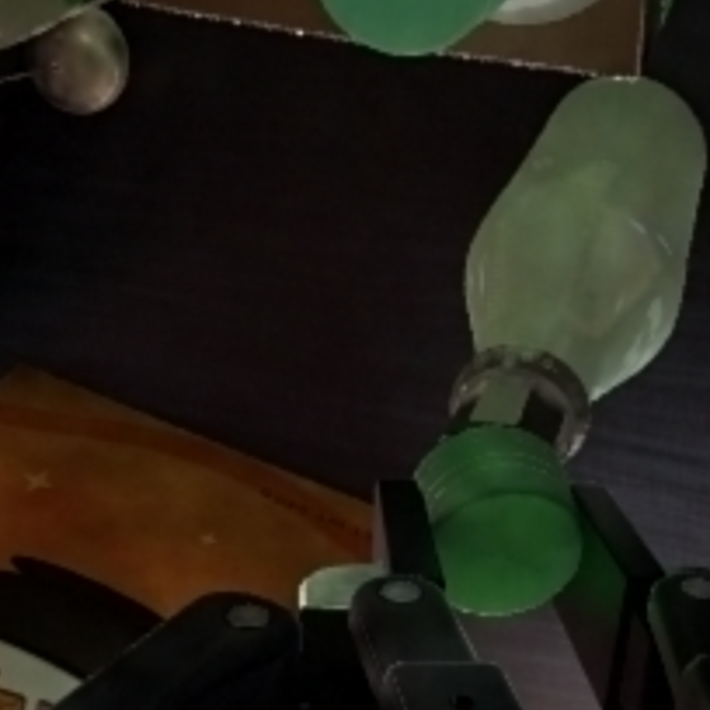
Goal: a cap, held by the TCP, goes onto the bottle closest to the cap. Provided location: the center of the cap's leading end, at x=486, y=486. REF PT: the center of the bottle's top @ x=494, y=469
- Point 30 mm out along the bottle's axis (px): x=440, y=589
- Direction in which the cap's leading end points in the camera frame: [-0.03, -0.53, 0.85]
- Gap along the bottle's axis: 5.3 mm
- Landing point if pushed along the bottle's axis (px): x=494, y=467
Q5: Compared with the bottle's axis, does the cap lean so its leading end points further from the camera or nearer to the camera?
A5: Further
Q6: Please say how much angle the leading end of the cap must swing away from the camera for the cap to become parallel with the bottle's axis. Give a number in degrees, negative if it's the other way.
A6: -10
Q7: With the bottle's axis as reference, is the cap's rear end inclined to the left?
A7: No
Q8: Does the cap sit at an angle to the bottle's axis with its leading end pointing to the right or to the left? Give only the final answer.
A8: Left
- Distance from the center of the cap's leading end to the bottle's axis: 0.4 mm
